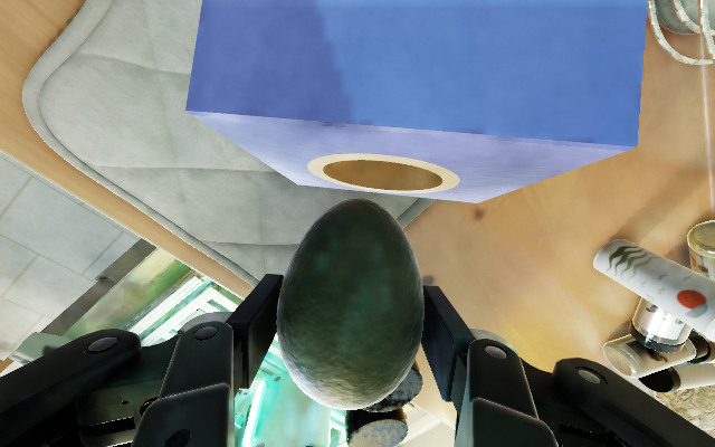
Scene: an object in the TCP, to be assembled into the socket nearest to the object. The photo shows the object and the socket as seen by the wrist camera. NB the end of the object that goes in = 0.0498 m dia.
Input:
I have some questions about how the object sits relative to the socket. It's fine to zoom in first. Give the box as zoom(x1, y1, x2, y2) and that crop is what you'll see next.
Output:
zoom(150, 97, 500, 447)
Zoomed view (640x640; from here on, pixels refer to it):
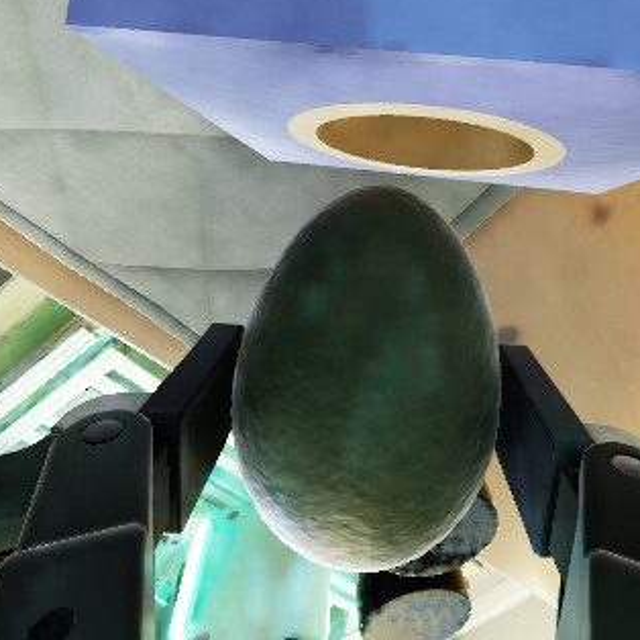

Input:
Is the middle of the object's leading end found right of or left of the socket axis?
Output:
left

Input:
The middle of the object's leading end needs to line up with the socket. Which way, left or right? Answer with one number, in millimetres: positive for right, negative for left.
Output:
7.3

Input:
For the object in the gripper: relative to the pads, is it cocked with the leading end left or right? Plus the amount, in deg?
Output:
right, 1.2 degrees

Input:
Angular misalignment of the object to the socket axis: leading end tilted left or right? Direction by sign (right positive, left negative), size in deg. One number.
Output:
-1.2

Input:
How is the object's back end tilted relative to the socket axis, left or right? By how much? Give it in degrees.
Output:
right, 1.2 degrees
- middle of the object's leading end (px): x=387, y=184
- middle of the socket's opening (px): x=422, y=148
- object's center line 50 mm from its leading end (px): x=365, y=401
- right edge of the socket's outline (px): x=530, y=160
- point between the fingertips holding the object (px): x=368, y=363
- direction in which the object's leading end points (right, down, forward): [0.10, -0.99, 0.04]
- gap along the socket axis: 9.8 mm
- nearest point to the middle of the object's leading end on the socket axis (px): x=418, y=189
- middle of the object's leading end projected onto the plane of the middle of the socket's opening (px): x=392, y=142
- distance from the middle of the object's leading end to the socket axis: 7.7 mm
